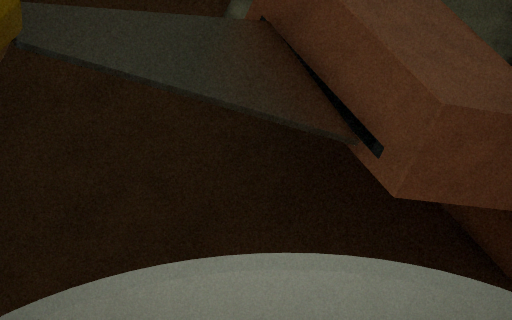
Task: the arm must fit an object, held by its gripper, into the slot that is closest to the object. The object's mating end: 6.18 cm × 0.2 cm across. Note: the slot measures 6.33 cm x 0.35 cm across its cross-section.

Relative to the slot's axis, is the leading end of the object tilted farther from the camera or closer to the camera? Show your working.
If it were straight, the object would be seen about 50° from end-on
It's seen about 54° from end-on
Its rear end leans 54 - 50 = 4° farther from the camera, so its leading end points closer to the camera
=> closer
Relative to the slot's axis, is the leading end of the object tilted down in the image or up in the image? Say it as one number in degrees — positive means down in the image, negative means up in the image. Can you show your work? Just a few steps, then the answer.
Leading end at (312, 81)
50 mm back along its center line: (167, 54)
If it were straight, that would be at (173, 58)
The difference has a component of 3.8 px up in the image
At about 3.67 px/mm, that's 3.8 / 3.67 = 1.0 mm
Its rear end leans asin(1.0 / 50) = 1° that way, so its leading end points down in the image
=> 1
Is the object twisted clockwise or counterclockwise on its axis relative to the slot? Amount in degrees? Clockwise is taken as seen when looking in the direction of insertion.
clockwise, 2 degrees
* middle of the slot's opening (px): (317, 84)
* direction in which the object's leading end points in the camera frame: [0.81, 0.12, 0.57]
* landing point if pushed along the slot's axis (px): (317, 82)
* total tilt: 4 degrees
